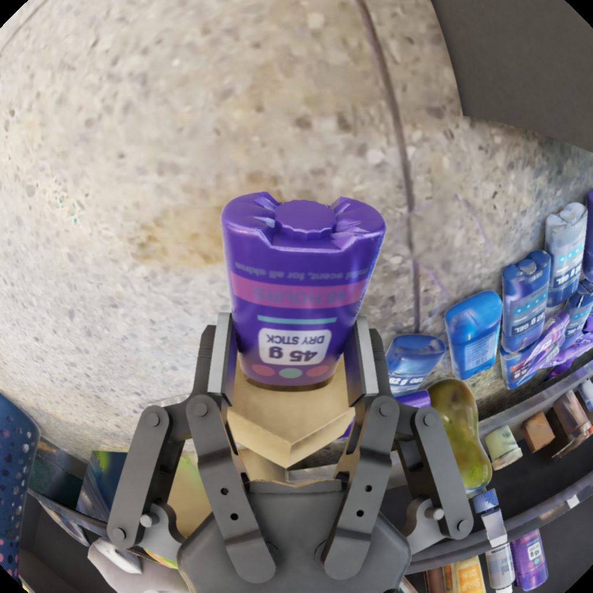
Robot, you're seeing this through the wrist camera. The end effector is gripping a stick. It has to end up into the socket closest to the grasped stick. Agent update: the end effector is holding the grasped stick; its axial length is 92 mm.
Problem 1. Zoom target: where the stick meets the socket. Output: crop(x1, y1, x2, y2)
crop(140, 150, 470, 480)
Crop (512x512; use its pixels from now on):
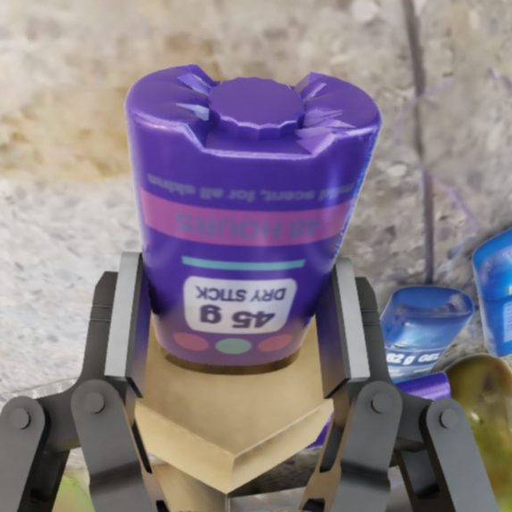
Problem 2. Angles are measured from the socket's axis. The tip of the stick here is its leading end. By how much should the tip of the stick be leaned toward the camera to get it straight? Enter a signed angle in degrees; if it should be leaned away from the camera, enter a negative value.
9°
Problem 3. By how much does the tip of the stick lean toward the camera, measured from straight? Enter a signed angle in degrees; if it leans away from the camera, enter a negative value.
-9°
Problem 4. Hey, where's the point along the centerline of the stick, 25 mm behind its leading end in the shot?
(234, 290)
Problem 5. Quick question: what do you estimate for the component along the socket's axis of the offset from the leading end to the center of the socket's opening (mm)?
11
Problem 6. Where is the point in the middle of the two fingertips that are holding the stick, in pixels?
(235, 280)
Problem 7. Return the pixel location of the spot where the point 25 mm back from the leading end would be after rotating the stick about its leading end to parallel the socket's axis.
(236, 279)
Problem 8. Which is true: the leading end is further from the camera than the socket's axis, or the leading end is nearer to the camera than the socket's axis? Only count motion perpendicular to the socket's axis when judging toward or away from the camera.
Nearer
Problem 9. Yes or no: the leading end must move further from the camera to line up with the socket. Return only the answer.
Yes
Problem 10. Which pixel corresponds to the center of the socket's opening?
(229, 342)
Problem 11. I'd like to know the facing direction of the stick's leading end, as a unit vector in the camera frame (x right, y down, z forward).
[-0.08, 0.67, 0.74]
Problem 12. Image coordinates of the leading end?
(230, 329)
